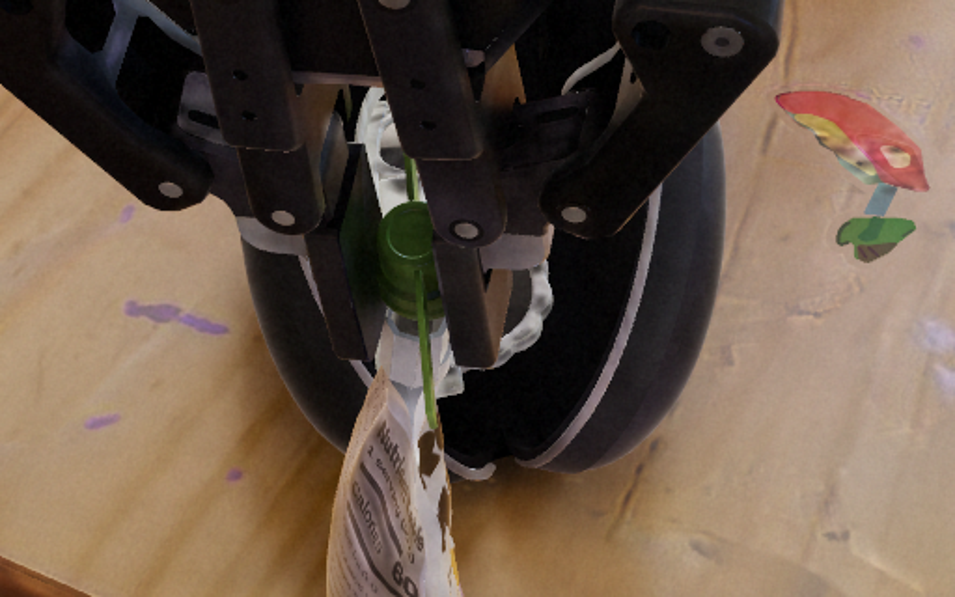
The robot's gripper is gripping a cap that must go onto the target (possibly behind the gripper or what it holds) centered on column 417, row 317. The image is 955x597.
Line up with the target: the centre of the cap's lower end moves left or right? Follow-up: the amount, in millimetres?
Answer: Left, 0.7 mm
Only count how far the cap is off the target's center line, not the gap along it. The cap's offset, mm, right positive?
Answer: 0.7 mm
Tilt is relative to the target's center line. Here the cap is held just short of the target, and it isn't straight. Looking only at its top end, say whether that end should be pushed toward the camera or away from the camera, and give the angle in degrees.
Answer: Away from the camera, 24.7°
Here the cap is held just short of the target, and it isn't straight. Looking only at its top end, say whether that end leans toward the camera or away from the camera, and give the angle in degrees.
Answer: Toward the camera, 24.7°
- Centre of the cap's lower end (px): [425, 275]
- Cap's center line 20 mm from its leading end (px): [414, 233]
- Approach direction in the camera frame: [-0.09, 0.70, 0.71]
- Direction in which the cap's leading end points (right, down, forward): [0.07, 0.35, 0.93]
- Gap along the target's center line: 10.8 mm
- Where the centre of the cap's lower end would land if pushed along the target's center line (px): [420, 316]
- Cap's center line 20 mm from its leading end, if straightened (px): [434, 194]
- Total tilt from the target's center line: 25.8 degrees
